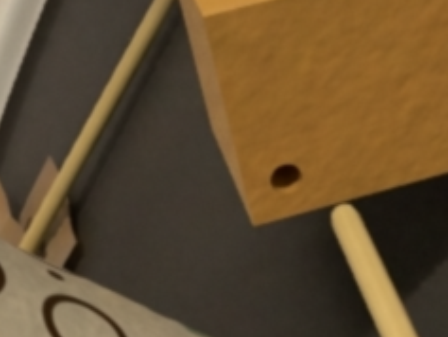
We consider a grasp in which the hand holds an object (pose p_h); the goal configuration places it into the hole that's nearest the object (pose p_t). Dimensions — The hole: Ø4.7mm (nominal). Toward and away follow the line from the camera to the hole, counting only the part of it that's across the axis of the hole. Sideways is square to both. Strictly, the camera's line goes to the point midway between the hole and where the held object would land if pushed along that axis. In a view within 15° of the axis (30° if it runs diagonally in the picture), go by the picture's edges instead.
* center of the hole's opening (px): x=286, y=179
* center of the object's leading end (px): x=341, y=210
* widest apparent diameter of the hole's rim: 33 px
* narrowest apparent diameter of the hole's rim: 29 px
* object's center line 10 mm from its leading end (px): x=364, y=261
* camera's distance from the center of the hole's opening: 23.3 cm
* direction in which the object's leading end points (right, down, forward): [-0.33, -0.72, 0.62]

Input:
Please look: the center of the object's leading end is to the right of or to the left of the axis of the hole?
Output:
right

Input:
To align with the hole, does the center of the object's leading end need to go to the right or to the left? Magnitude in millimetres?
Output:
4.8 mm left

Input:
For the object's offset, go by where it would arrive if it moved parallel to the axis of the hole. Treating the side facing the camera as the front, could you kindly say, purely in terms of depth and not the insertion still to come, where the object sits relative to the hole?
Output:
In front of it

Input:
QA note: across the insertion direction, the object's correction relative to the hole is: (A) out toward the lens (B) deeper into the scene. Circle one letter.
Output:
B

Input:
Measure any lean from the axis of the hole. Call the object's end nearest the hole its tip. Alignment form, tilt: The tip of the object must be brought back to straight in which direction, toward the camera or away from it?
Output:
The tip must be brought back 10° away from the camera.

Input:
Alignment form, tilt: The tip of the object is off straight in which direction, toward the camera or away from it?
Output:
The tip is off straight by 10° toward the camera.
